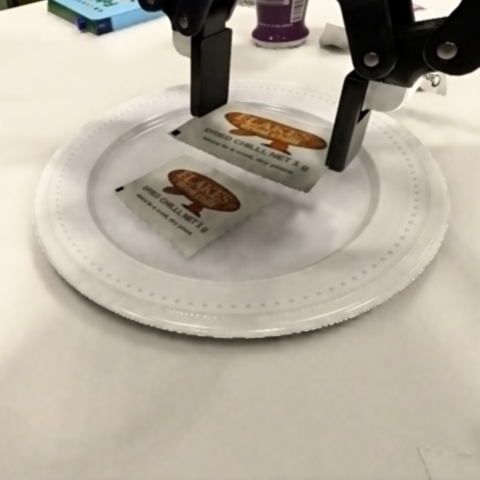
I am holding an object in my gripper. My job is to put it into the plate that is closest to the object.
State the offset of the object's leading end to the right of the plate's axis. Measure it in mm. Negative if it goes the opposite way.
16
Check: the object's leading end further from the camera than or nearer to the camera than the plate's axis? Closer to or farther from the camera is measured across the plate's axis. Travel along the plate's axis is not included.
nearer
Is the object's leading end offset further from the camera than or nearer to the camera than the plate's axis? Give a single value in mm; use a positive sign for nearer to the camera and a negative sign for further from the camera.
18
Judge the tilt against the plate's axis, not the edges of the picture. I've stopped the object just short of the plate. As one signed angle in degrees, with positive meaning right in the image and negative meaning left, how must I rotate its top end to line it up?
-5°
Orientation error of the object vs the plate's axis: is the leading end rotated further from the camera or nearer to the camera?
nearer
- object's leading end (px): (260, 140)
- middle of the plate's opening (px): (224, 158)
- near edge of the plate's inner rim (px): (217, 314)
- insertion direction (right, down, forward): [0.11, 0.80, 0.59]
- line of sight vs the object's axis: 59°
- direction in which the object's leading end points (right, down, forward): [0.03, 0.82, 0.57]
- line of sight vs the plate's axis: 55°
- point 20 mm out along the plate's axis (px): (223, 123)
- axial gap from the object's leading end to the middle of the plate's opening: 22 mm
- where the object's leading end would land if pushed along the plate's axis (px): (259, 181)
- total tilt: 5°
